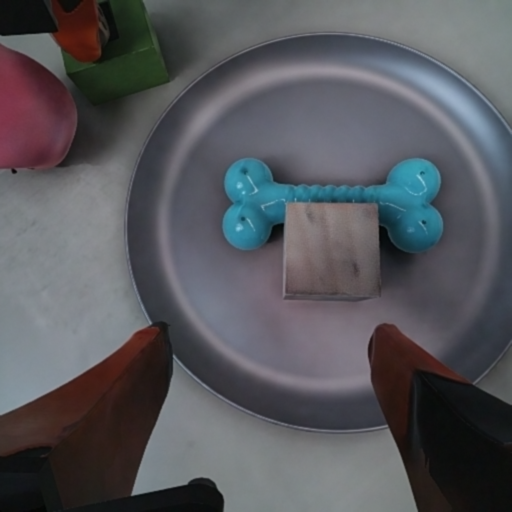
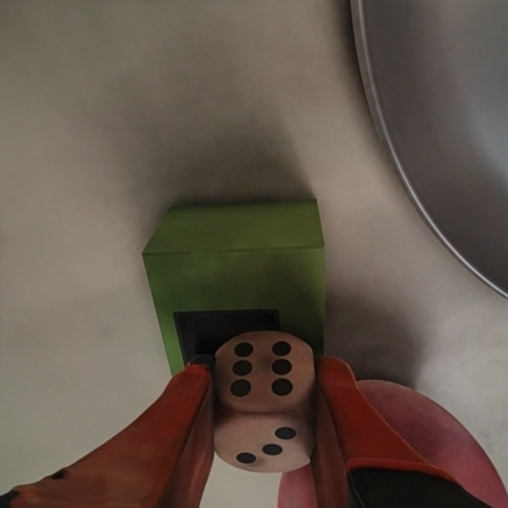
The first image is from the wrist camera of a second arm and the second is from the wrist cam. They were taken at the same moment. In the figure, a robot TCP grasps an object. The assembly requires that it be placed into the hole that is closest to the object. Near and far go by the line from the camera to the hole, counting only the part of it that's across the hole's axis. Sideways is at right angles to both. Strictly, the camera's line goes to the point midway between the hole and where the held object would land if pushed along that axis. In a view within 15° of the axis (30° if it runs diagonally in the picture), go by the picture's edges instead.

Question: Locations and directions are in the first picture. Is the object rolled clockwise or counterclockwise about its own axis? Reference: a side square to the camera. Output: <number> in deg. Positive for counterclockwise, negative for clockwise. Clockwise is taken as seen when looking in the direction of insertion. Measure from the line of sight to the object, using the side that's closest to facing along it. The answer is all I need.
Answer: -22

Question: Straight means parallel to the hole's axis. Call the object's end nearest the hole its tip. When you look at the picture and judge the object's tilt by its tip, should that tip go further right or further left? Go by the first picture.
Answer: The tip should go further left.

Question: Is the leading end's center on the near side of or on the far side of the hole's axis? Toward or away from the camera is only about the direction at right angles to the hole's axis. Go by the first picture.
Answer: Near side

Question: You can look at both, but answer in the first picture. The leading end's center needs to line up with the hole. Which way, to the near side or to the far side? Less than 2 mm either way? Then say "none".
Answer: Far side
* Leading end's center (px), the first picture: x=89, y=36
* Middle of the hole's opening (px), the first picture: x=90, y=26
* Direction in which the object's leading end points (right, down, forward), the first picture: [0.16, 0.13, 0.98]
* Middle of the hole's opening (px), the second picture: x=231, y=352
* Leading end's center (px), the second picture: x=266, y=362
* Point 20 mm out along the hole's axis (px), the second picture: x=223, y=402
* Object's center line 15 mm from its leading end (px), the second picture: x=265, y=404
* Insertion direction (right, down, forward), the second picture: [0.07, -0.49, 0.87]
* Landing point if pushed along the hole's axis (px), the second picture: x=267, y=354
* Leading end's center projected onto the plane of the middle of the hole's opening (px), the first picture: x=92, y=40
